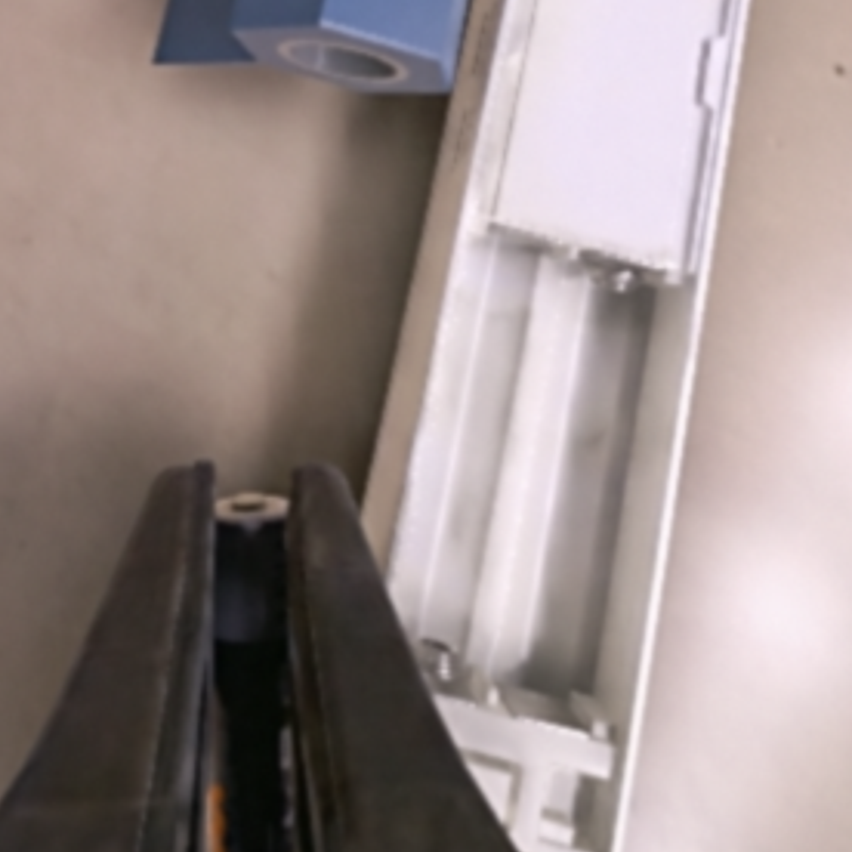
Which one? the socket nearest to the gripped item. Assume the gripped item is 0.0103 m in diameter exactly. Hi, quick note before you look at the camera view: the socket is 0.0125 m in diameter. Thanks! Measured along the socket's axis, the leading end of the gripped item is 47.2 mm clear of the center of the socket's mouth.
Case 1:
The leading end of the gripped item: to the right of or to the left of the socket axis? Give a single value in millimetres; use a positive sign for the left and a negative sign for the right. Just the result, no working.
0.3

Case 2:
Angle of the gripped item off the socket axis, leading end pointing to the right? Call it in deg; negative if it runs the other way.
-15

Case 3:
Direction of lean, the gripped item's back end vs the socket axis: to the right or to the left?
Right

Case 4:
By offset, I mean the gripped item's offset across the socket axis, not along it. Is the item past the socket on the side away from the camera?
Yes

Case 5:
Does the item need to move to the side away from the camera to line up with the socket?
No

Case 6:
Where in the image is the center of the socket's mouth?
(342, 62)

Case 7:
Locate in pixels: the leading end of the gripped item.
(248, 497)

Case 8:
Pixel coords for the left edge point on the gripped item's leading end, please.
(200, 499)

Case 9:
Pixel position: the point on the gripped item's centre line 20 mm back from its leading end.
(256, 707)

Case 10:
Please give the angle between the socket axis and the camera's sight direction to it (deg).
76

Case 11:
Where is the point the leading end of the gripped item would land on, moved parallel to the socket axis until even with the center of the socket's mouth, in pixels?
(337, 71)

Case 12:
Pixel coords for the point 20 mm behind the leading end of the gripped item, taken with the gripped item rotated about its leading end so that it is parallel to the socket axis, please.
(204, 705)

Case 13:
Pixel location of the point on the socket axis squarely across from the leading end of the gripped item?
(249, 508)
